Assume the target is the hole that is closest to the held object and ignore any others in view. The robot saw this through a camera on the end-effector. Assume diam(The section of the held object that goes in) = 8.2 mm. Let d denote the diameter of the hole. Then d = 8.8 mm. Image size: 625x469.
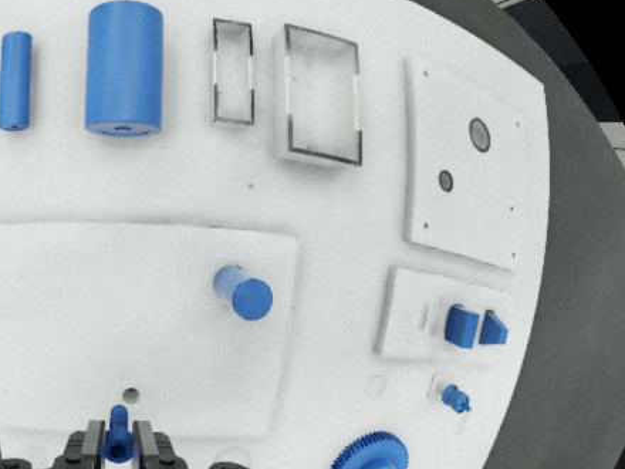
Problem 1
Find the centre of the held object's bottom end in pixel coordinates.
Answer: x=119, y=412
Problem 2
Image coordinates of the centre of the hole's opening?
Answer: x=131, y=396
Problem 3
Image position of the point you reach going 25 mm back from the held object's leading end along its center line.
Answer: x=118, y=446
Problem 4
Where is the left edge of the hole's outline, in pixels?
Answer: x=122, y=395
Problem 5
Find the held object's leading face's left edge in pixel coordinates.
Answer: x=110, y=411
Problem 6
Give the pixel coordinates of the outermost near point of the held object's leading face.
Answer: x=119, y=404
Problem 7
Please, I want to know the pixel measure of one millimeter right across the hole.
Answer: 2.0
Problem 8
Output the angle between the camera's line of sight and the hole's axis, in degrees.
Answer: 26.2 degrees
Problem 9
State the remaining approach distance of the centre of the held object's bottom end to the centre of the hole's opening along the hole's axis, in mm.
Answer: 16.8 mm
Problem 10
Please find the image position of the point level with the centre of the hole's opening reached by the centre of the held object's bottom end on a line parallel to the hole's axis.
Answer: x=120, y=396
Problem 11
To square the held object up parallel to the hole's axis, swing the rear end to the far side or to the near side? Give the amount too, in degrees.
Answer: Near side, 5.1 degrees
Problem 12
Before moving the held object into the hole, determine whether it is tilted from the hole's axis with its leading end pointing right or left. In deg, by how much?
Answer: Left, 1.8 degrees
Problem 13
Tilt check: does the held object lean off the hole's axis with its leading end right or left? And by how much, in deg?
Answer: Left, 1.8 degrees
